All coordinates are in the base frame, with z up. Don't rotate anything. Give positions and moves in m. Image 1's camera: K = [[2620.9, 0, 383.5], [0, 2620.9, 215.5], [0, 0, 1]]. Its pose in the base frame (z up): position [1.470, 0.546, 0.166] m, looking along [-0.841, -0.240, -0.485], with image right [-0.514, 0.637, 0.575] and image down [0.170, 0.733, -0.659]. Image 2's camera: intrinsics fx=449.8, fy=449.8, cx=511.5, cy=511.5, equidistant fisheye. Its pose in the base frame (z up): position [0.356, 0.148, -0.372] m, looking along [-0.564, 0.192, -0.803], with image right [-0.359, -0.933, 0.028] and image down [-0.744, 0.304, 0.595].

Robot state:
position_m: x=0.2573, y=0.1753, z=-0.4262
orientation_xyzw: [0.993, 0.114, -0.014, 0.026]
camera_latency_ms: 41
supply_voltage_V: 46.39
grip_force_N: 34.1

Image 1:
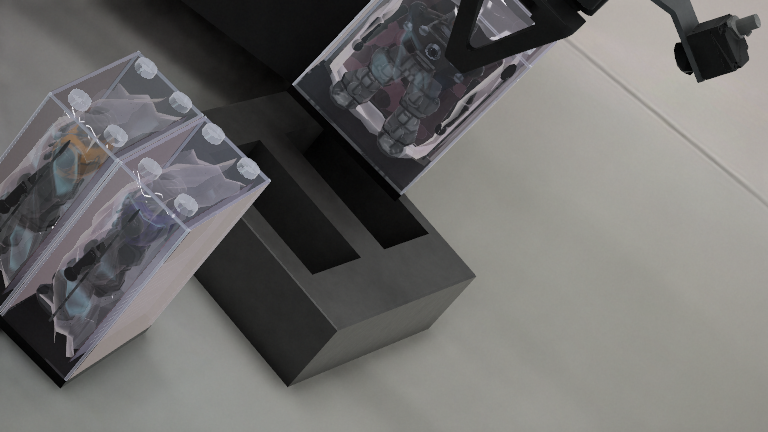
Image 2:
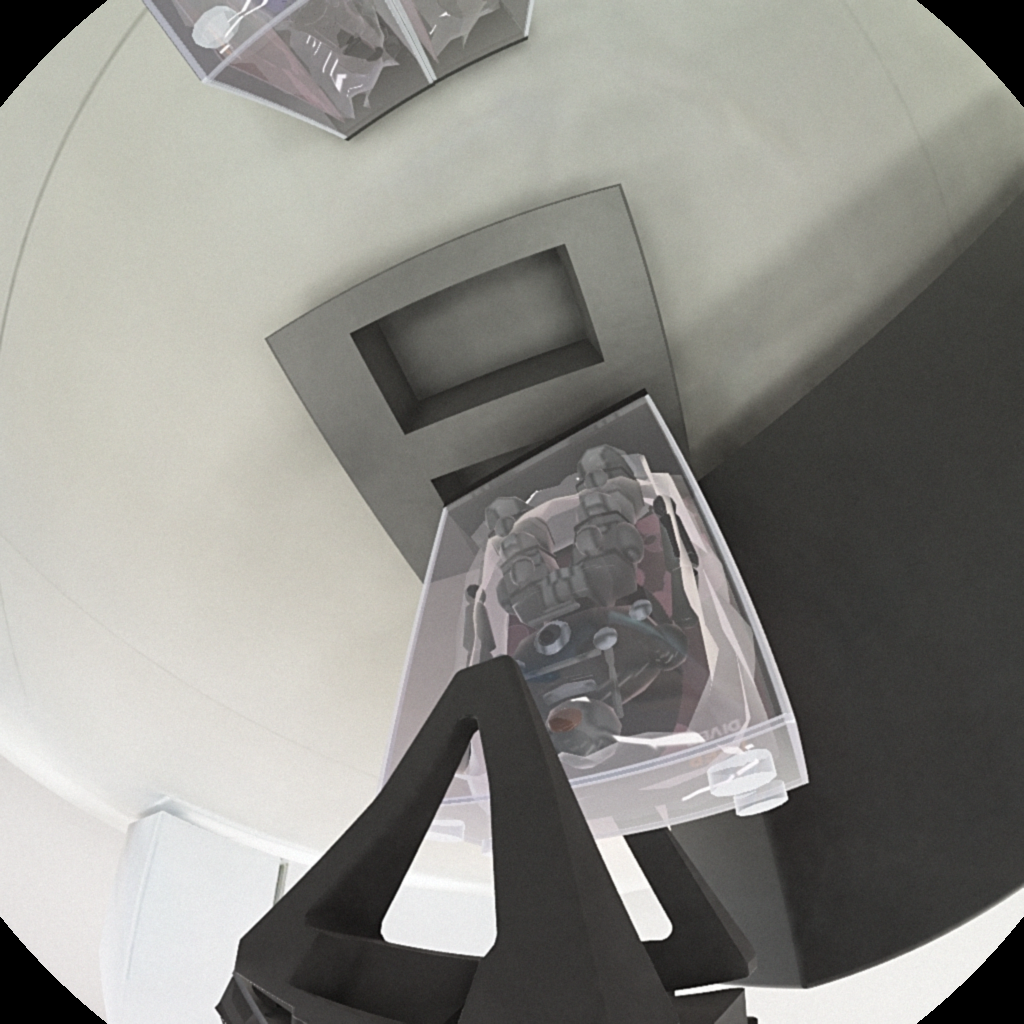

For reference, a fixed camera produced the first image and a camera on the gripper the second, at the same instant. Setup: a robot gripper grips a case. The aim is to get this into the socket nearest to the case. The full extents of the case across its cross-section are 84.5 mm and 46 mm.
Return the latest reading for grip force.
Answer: 34.1 N
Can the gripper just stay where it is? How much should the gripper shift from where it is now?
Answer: x=0.0000, y=0.0000, z=0.0000
